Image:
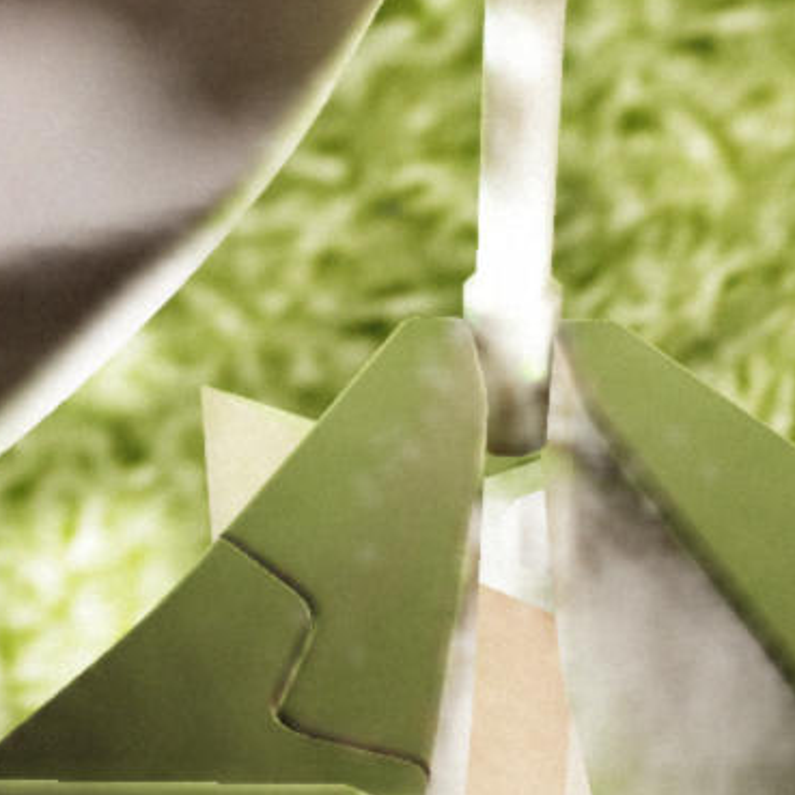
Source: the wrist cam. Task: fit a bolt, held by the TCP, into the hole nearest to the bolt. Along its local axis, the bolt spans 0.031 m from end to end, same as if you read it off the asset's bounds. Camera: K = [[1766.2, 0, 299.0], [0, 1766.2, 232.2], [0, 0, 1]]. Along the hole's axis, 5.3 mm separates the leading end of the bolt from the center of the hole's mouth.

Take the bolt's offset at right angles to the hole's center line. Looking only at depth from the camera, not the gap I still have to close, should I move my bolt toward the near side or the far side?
Toward the near side.
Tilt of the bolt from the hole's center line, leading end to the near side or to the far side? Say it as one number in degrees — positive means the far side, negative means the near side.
+0.3
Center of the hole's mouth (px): (570, 532)
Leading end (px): (507, 426)
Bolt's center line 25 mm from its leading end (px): (522, 70)
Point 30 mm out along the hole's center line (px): (598, 106)
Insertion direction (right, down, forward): [0.03, 0.85, 0.53]
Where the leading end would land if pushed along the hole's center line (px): (504, 492)
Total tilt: 0.3°
